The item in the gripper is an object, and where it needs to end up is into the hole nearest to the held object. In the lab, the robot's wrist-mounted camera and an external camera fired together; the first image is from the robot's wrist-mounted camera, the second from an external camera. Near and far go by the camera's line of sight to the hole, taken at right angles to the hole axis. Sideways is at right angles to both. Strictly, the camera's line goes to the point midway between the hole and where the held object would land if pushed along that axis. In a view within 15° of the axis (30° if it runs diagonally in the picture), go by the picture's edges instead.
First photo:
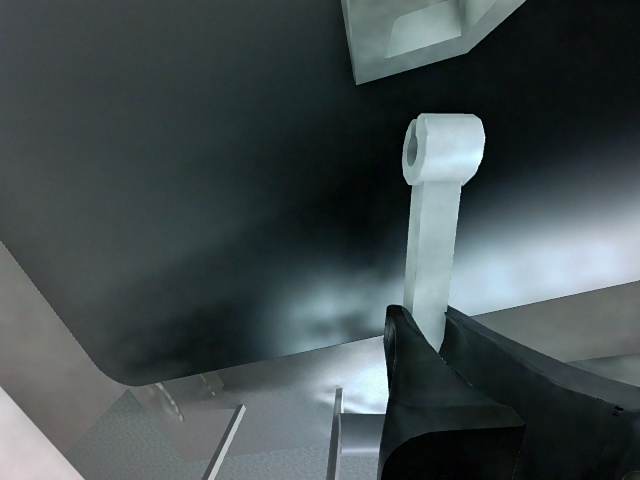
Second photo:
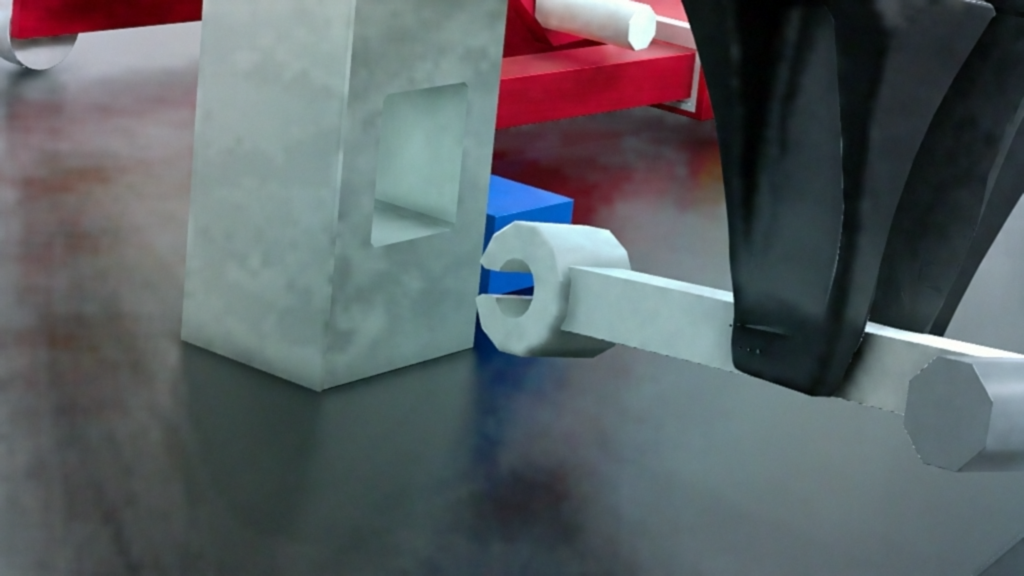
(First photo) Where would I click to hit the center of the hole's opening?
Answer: [436, 27]
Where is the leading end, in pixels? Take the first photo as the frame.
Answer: [441, 116]
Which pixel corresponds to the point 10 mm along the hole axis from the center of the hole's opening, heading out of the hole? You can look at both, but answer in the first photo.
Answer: [439, 67]
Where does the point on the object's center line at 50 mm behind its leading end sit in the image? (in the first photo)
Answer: [429, 249]
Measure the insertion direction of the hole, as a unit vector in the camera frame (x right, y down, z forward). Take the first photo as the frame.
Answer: [-0.22, -0.93, -0.29]
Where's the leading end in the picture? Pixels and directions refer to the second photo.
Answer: [514, 281]
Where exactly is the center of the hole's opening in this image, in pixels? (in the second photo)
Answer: [420, 163]
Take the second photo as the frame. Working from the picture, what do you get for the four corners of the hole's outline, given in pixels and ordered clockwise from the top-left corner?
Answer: [383, 94], [469, 81], [454, 229], [370, 248]
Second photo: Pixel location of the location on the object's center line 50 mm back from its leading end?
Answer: [689, 321]
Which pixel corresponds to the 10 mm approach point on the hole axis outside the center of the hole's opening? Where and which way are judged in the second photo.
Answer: [459, 175]
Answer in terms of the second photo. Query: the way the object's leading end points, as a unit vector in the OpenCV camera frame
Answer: [-0.63, -0.15, 0.76]
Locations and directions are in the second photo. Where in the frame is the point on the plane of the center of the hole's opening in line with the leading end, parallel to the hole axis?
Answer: [427, 252]
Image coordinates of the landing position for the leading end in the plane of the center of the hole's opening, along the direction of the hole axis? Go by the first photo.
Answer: [436, 46]
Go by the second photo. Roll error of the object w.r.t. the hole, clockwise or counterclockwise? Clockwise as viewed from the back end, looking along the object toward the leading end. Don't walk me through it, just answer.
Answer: Clockwise
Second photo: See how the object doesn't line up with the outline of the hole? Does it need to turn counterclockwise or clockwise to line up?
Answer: counterclockwise
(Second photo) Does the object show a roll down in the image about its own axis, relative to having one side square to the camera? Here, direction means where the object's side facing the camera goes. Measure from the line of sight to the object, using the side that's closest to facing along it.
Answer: Yes
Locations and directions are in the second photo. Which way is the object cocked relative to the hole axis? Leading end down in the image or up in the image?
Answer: Down
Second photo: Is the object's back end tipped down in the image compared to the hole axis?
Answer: No
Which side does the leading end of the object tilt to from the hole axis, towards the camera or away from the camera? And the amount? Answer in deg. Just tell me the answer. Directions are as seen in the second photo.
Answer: Away, 14 degrees
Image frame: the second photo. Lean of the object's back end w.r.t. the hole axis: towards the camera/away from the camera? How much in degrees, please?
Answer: Towards, 14 degrees
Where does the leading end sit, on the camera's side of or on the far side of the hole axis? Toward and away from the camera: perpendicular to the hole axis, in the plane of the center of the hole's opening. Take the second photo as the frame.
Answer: Far side
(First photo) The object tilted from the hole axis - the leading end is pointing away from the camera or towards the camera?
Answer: Away
